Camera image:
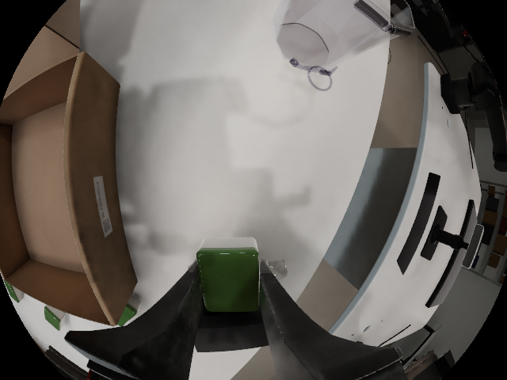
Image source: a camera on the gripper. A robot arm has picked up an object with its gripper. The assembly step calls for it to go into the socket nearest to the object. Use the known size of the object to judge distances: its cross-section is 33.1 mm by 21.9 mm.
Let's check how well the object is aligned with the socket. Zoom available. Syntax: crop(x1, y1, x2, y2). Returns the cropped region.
crop(150, 230, 300, 380)
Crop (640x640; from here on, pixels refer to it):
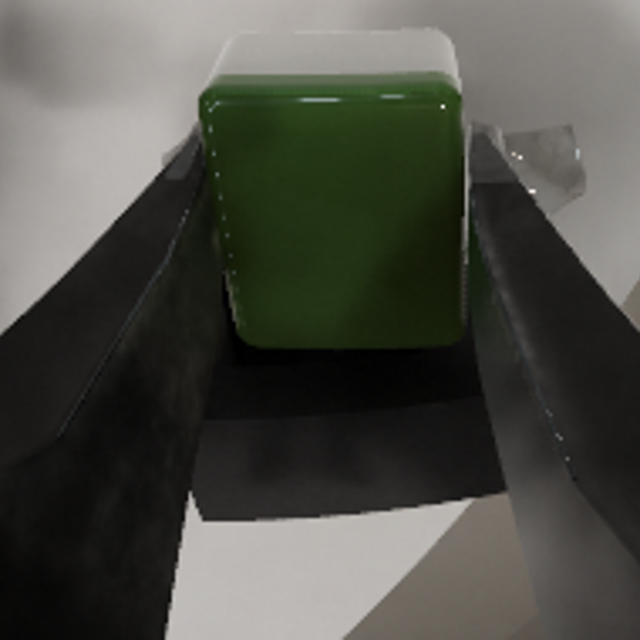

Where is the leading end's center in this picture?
(353, 308)

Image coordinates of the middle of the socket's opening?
(319, 313)

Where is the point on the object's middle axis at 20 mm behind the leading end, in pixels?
(343, 206)

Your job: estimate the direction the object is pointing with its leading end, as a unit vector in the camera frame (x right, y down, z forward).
[0.02, 0.99, 0.12]

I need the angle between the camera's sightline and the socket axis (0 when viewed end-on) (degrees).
45 degrees

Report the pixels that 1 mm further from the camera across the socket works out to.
4.0

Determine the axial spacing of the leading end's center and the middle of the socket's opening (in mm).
7.1 mm

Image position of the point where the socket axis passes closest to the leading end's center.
(315, 283)

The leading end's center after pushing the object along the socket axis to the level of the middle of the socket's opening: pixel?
(356, 338)

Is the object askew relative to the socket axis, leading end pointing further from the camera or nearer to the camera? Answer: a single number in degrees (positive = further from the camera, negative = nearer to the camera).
-3

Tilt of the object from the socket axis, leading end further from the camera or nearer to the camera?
Nearer

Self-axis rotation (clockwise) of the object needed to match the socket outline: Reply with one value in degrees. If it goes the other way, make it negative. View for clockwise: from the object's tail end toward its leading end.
-8

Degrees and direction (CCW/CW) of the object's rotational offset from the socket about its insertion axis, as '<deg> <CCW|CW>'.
8 CW

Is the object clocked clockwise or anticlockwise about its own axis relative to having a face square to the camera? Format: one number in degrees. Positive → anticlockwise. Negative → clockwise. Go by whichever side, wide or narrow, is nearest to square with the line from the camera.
-6

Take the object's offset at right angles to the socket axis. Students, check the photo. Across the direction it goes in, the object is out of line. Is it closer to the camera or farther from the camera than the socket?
Closer
